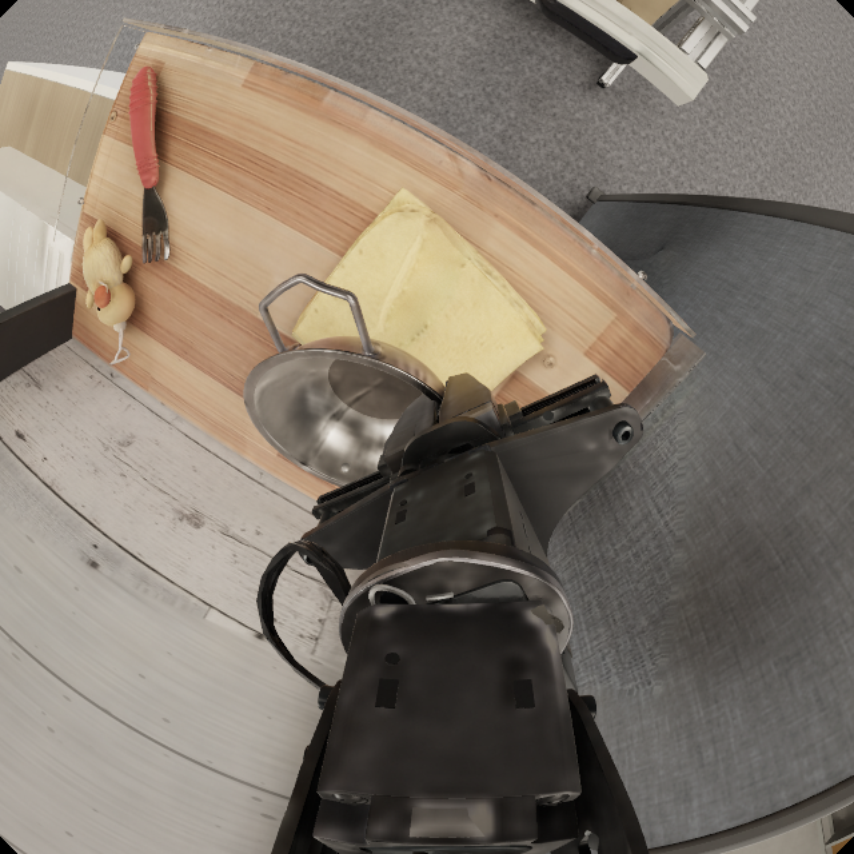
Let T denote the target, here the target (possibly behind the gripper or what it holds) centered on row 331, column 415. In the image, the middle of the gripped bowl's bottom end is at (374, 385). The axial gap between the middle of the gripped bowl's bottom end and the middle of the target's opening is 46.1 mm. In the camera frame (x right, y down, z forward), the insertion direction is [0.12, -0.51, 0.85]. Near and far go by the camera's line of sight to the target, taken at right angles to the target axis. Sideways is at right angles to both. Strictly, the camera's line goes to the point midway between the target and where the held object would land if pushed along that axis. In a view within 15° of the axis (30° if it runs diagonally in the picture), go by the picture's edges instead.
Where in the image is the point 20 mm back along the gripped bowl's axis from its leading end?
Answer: (361, 419)

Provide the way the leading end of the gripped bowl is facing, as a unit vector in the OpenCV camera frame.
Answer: [0.20, -0.78, 0.59]

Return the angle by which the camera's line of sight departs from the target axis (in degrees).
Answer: 20

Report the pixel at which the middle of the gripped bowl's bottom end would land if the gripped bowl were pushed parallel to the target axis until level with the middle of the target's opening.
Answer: (393, 350)

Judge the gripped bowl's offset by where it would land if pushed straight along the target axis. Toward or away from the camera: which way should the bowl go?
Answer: Toward the camera

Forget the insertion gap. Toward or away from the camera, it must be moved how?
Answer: Toward the camera

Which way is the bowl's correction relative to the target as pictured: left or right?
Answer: Right

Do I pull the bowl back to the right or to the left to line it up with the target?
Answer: right

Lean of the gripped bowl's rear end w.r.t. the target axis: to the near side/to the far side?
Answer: Far side

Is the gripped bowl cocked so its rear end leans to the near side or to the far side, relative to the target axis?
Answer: Far side
